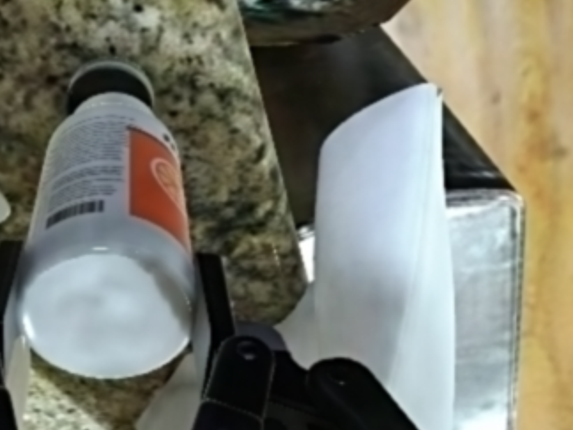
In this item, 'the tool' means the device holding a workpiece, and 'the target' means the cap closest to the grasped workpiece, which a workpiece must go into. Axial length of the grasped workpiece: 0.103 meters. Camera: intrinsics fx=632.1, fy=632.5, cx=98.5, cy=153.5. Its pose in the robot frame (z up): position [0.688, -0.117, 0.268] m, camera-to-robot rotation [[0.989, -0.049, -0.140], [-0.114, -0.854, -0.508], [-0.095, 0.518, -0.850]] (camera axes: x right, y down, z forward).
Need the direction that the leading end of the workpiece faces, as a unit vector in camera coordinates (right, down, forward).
[0.04, -0.51, 0.86]
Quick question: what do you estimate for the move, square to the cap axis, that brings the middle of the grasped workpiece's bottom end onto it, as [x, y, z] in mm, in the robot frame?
[-4.6, -3.0, 0.0]
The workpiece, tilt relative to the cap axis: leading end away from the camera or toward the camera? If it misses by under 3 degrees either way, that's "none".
none
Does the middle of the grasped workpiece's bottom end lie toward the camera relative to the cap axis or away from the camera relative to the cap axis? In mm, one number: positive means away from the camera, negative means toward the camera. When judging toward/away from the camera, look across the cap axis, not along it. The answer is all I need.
-4
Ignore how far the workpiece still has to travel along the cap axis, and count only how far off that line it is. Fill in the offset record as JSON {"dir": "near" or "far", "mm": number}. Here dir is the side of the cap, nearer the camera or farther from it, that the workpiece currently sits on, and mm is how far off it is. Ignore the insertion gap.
{"dir": "near", "mm": 4}
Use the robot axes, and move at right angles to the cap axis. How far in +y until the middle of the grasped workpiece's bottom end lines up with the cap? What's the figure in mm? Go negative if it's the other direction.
-3
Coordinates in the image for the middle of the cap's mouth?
(108, 108)
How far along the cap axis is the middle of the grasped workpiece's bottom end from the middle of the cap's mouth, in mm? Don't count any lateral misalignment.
28 mm
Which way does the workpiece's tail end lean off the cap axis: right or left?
Right
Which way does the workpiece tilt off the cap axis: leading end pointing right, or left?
Left
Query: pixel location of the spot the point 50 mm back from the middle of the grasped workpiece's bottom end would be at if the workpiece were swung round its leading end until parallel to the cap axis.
(102, 205)
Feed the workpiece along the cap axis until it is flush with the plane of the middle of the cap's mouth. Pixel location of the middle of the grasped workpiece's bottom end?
(118, 102)
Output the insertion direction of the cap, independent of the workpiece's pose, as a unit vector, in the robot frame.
[0.00, 0.00, -1.00]
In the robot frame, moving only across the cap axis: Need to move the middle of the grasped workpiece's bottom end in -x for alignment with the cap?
Yes
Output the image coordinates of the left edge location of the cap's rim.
(67, 101)
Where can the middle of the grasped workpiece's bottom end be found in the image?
(113, 133)
